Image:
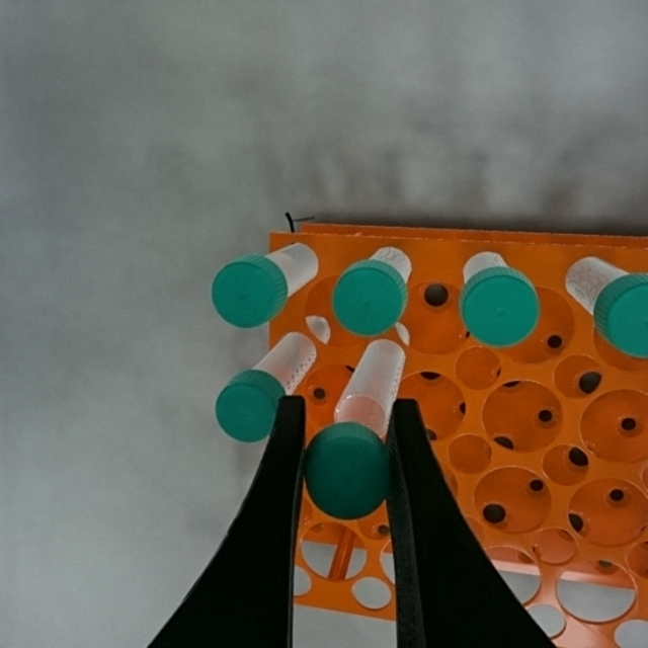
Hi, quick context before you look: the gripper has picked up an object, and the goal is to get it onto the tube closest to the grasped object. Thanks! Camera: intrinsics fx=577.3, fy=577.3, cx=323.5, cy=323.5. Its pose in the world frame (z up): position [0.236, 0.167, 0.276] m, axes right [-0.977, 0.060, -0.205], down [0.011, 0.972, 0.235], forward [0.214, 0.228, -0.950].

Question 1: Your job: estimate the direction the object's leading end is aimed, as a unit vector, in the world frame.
[0.21, 0.15, -0.97]
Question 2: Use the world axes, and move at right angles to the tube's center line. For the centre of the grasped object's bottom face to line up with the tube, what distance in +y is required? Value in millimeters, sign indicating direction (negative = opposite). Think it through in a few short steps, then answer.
Move right ≈ -0.3 mm, along [-0.93, 0.36, 0.00]
Move away from the camera ≈ 0.0 mm, along [0.36, 0.93, 0.00]
y: -0.3 × 0.36 + 0.0 × 0.93 = -0.1 mm
Answer: -0.1
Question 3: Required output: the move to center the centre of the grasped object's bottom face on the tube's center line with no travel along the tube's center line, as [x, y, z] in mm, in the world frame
[0.3, -0.1, 0.0]
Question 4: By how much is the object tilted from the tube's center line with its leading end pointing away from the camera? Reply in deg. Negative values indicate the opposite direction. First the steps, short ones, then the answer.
Leading end at [346, 463]
10 mm back along its center line: [347, 477]
If it were straight, that would be at [339, 483]
The difference has a component of 8.3 px towards the camera
At about 3.83 px/mm, that's 8.3 / 3.83 = 2.2 mm
Its back end leans asin(2.2 / 10) = 13° that way, so its leading end points away from the camera
Answer: +13
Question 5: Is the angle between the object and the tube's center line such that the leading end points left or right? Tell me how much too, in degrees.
Left, 8°
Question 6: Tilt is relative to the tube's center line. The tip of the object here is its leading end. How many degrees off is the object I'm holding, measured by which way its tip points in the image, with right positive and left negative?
-8°
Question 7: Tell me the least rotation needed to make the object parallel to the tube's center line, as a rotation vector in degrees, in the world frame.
[-9, 12, 0]
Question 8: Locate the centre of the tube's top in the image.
[361, 418]
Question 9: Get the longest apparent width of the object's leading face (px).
86 px
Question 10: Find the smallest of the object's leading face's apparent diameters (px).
84 px
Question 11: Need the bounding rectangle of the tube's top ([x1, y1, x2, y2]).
[334, 392, 389, 444]
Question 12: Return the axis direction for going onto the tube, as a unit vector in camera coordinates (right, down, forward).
[0.21, -0.24, 0.95]
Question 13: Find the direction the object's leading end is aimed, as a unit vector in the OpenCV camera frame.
[0.01, -0.08, 1.00]
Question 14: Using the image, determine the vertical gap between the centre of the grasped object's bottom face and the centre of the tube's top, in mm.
28.4 mm
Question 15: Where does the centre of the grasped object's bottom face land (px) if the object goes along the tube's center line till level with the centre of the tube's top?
[362, 418]
